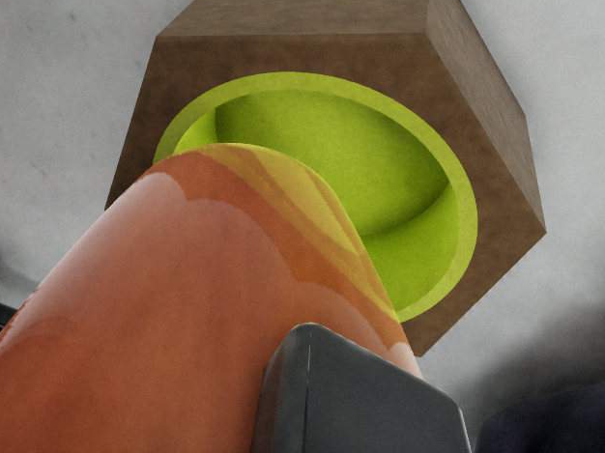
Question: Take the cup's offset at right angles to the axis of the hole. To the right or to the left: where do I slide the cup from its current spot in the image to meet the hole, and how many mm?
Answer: To the right, 14.1 mm
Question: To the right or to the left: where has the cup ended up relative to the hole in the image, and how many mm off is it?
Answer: To the left, 14.1 mm
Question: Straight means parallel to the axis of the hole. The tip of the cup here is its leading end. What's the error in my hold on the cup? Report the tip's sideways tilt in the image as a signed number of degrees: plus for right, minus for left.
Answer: -11°
